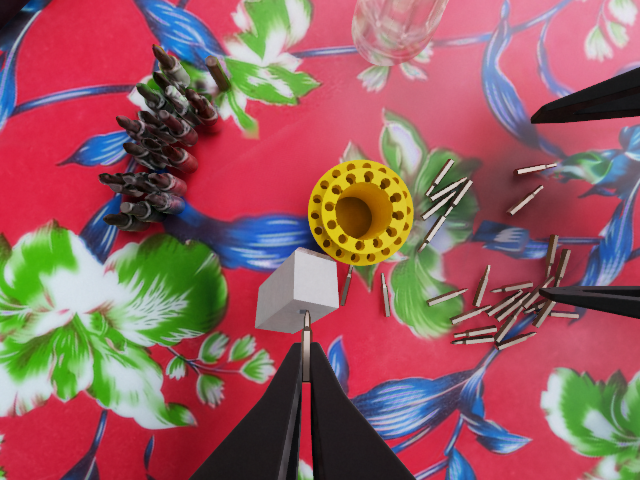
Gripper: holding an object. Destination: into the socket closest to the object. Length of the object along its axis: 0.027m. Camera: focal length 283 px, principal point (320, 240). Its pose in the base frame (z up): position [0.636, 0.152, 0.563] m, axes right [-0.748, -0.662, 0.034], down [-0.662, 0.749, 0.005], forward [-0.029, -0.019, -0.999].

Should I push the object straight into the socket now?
Not yet. Shift the object 2.0 mm left and 4.0 mm farther from the camera. Then slide it straight in.
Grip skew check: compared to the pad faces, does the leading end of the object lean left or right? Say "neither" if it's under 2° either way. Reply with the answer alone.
neither
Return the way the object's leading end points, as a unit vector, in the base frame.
[0.54, -0.63, -0.55]
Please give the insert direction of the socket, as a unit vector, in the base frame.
[0.55, -0.61, -0.57]
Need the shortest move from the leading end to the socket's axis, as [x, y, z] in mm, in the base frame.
[0.0, 3.0, -3.2]
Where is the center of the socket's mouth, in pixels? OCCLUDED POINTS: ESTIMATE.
(302, 311)
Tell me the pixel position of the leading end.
(307, 310)
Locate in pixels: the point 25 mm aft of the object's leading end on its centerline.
(306, 376)
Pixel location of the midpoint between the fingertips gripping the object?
(306, 355)
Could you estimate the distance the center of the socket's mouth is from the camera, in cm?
12.5 cm
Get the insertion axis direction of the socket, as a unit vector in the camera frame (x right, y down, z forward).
[-0.03, -0.82, 0.56]
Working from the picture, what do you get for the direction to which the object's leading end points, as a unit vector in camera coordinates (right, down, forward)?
[-0.01, -0.84, 0.55]
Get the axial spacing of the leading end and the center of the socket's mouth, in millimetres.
0.9 mm
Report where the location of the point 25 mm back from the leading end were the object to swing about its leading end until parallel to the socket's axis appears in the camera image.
(307, 376)
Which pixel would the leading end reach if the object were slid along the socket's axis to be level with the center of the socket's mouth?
(307, 308)
